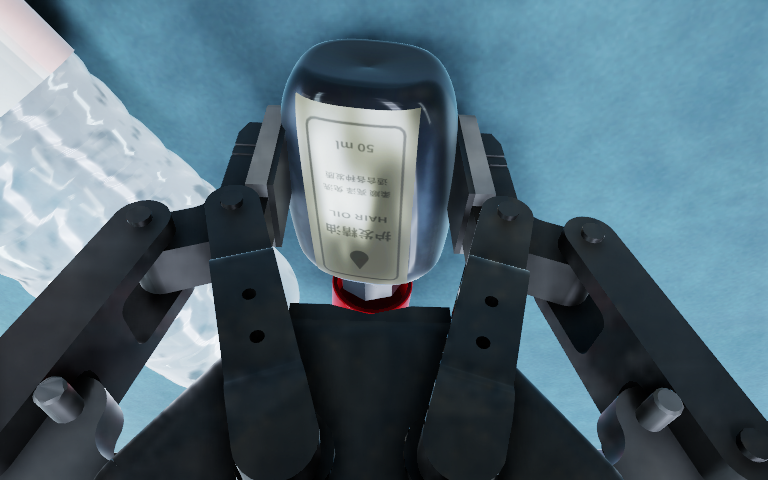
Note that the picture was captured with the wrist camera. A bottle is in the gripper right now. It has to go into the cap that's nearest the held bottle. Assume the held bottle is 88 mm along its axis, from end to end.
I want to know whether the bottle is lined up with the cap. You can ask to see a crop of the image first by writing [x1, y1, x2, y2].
[150, 50, 460, 360]
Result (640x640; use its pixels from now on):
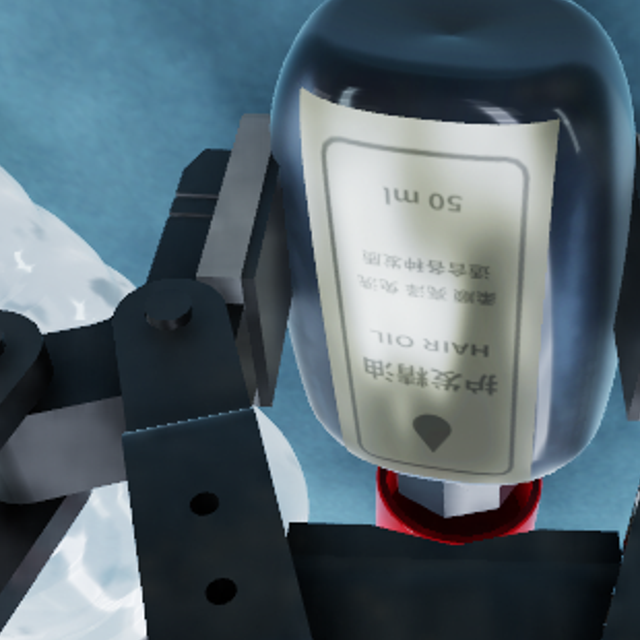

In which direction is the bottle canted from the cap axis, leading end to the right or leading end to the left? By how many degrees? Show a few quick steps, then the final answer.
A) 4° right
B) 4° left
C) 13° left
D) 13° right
Leading end at (458, 460)
50 mm back along its center line: (455, 261)
If it were straight, that would be at (480, 257)
The difference has a component of 24.4 px to the left
At about 6.6 px/mm, that's 24.4 / 6.6 = 3.7 mm
Its back end leans asin(3.7 / 50) = 4° that way, so its leading end points to the right
=> A

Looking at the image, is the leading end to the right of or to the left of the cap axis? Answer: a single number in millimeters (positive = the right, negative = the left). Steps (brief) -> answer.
Leading end at (458, 460), cap at (459, 475)
Gap along the axis ≈ 2.2 mm
Pushed straight in, it lands at (457, 467)
Its miss has a component of 3.2 px to the left
Scale that way ≈ 5.27 px/mm
Offset = 3.2 / 5.27 = 0.6 mm
=> -0.6

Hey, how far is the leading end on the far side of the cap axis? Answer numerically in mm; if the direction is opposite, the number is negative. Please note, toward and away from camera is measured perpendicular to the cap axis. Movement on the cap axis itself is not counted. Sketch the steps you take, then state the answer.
Leading end at (458, 460), cap at (459, 475)
Gap along the axis ≈ 2.2 mm
Pushed straight in, it lands at (457, 467)
Its miss has a component of 7.5 px further from the camera
Scale that way ≈ 4.18 px/mm
Offset = 7.5 / 4.18 = 1.8 mm
=> 1.8

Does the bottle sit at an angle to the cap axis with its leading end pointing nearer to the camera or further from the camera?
further

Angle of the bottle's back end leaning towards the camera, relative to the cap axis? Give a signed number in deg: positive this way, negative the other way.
2

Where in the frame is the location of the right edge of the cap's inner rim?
(532, 483)

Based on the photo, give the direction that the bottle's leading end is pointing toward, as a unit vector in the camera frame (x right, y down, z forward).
[-0.01, 0.65, 0.76]

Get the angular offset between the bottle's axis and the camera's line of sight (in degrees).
37
